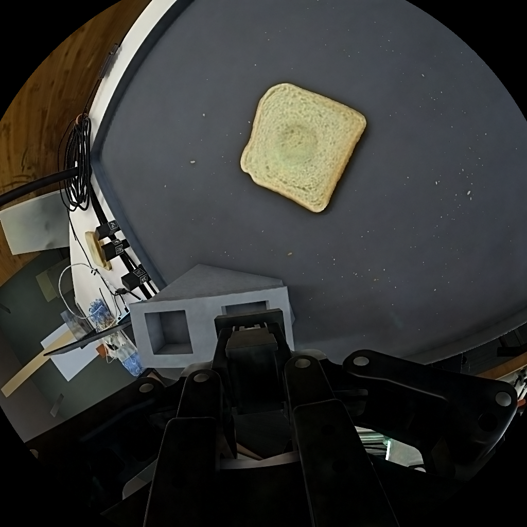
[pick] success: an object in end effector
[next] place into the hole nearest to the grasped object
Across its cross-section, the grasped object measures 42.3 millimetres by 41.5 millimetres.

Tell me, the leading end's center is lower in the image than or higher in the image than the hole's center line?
Higher

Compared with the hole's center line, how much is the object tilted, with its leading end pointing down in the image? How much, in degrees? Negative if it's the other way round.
1.2

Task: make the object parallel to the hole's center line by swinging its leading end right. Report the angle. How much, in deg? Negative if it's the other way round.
-0.8

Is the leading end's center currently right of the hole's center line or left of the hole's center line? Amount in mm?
1.6 mm right

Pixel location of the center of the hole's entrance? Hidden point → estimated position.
[248, 326]

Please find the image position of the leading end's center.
[252, 341]

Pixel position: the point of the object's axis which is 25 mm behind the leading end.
[253, 353]

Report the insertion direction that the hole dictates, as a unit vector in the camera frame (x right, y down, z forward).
[-0.09, 0.07, 0.99]

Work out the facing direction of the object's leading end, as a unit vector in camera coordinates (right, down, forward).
[-0.08, 0.09, 0.99]

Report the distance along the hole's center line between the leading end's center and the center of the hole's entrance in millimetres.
Hard to tell from nearly end-on: roughly 51 to 71 mm. A look from the side would settle it.

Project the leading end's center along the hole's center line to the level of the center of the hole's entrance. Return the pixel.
[250, 323]
